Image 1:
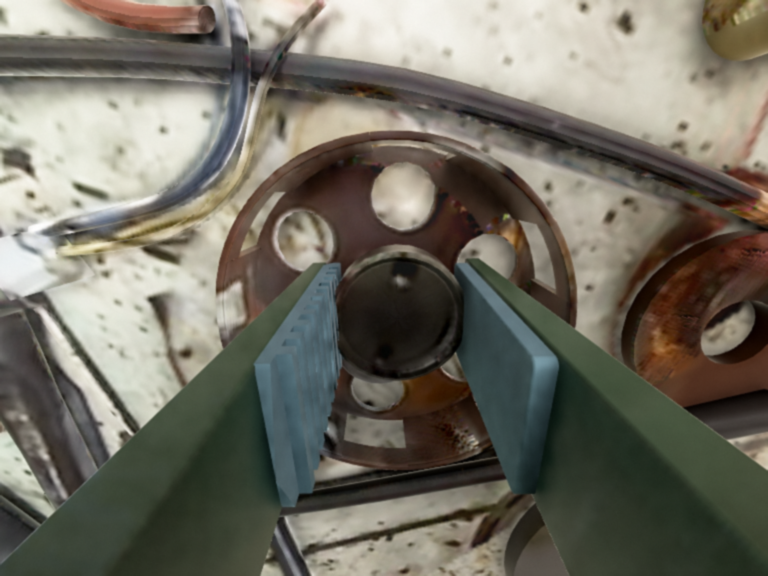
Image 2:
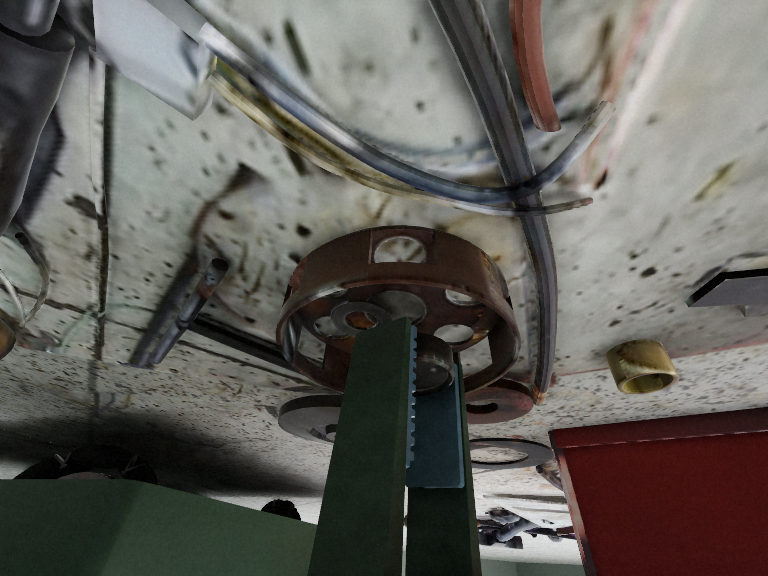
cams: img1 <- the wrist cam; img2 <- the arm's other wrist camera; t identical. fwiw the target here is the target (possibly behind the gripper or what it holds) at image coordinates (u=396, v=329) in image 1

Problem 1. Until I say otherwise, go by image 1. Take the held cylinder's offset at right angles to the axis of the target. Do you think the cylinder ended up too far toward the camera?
Yes
